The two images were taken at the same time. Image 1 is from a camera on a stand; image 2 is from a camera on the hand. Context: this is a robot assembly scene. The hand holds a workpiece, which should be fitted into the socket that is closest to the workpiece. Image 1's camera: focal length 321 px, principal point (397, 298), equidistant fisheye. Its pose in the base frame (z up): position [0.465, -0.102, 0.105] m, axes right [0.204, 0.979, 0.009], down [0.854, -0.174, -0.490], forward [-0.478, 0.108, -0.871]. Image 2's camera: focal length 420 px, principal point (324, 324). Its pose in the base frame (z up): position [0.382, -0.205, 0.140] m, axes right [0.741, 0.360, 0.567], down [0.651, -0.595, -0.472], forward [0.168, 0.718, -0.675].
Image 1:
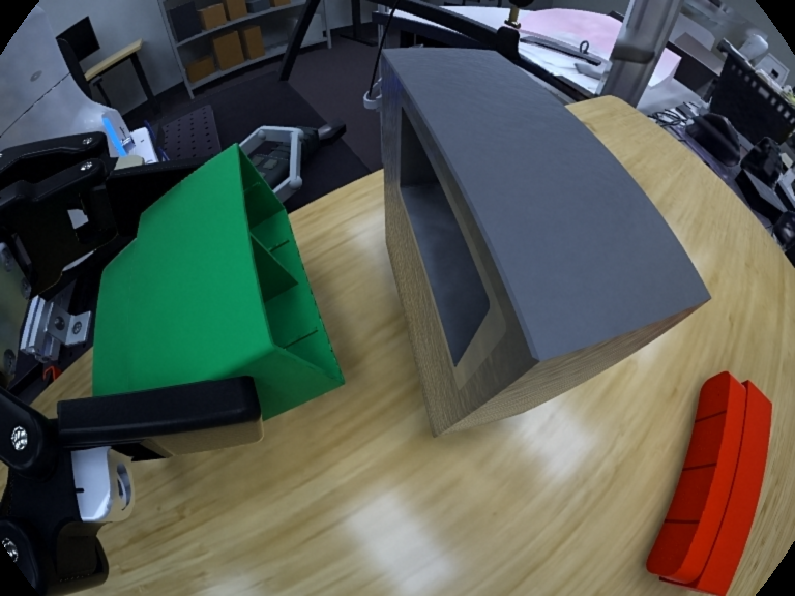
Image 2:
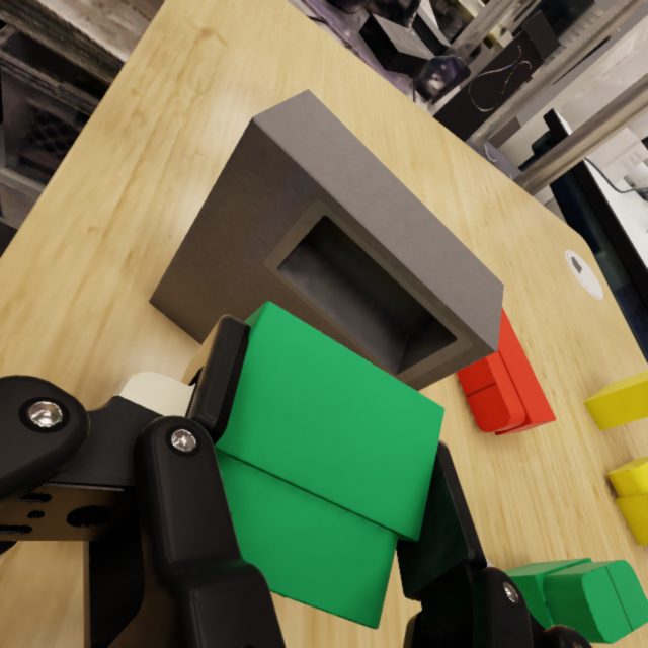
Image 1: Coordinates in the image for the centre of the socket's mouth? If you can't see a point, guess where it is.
(428, 223)

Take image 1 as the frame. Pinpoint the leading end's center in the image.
(280, 249)

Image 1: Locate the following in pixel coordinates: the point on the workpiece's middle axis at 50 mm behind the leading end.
(145, 338)

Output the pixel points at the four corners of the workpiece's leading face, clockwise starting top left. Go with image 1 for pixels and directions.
(236, 140), (286, 208), (347, 384), (271, 347)

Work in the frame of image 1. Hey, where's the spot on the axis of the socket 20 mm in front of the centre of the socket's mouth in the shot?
(347, 235)

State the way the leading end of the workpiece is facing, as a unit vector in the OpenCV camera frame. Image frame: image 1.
[0.89, -0.46, 0.00]

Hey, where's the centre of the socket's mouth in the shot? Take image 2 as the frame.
(364, 303)

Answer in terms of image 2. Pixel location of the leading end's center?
(335, 370)

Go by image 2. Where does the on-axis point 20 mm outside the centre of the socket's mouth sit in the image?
(346, 336)

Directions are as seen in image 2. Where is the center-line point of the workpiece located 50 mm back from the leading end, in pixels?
(274, 545)

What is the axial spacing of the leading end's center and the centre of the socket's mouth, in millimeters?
36.3 mm

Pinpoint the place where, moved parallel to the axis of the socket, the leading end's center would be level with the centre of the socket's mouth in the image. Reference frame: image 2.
(369, 304)

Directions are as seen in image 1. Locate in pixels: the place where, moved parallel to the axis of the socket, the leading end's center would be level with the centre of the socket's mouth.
(430, 224)

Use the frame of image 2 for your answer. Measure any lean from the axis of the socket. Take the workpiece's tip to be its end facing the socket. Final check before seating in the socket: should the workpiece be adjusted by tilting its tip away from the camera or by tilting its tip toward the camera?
It should be adjusted by tilting its tip 16.9° away from the camera.

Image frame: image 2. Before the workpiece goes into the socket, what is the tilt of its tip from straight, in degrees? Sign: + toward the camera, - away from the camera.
+16.9°

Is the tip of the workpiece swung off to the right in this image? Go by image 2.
No.

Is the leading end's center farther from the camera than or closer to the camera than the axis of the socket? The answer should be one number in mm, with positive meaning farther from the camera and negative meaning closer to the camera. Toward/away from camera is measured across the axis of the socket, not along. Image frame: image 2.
-0.7
